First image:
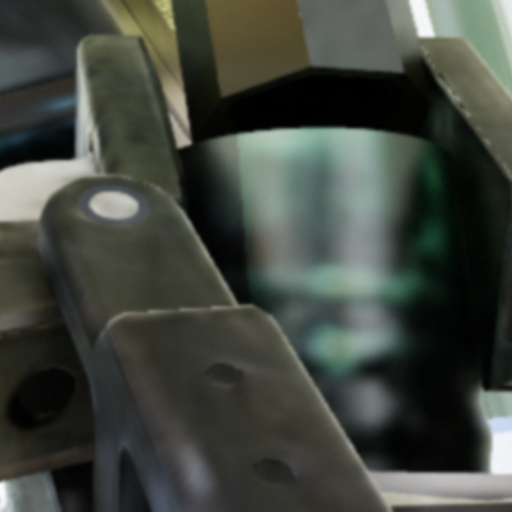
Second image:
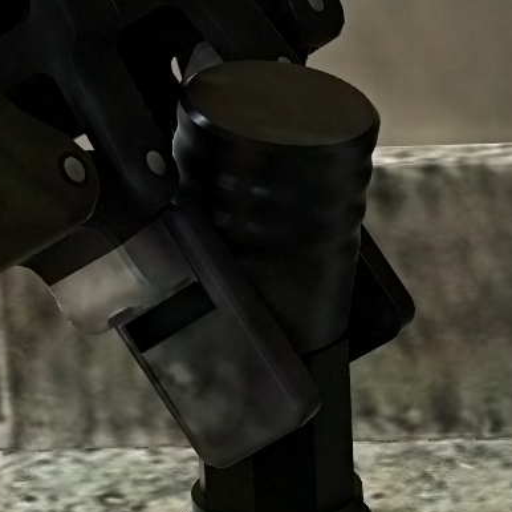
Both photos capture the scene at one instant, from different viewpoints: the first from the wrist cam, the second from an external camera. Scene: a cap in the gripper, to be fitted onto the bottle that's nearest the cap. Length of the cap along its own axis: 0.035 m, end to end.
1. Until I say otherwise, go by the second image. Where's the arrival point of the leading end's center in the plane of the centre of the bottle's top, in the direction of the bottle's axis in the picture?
[252, 339]

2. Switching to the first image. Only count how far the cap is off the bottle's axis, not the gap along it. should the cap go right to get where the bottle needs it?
yes

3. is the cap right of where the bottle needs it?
no

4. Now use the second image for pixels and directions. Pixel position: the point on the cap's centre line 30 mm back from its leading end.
[276, 134]

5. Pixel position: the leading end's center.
[250, 305]

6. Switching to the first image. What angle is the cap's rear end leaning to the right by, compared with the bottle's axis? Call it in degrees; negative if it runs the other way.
-6

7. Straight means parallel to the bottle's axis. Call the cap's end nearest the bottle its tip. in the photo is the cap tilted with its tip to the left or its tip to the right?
right

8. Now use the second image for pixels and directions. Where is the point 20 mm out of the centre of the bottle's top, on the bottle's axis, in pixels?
[262, 213]

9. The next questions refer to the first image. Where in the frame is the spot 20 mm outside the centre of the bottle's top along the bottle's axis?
[350, 309]

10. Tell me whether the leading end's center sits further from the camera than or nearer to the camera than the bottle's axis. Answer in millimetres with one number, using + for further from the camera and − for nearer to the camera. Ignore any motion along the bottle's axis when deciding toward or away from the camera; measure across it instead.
-2.2

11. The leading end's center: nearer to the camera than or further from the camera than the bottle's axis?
nearer

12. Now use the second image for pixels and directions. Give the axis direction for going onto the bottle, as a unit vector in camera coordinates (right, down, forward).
[0.04, 0.94, 0.34]

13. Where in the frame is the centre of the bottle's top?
[269, 334]

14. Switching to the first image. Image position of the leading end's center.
[296, 171]

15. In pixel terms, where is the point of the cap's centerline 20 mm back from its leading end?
[314, 373]

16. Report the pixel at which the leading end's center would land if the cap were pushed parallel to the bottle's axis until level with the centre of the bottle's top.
[287, 123]

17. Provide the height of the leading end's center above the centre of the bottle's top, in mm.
5.7 mm

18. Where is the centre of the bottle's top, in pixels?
[313, 129]

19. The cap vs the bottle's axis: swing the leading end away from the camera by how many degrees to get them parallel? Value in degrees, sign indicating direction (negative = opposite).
12
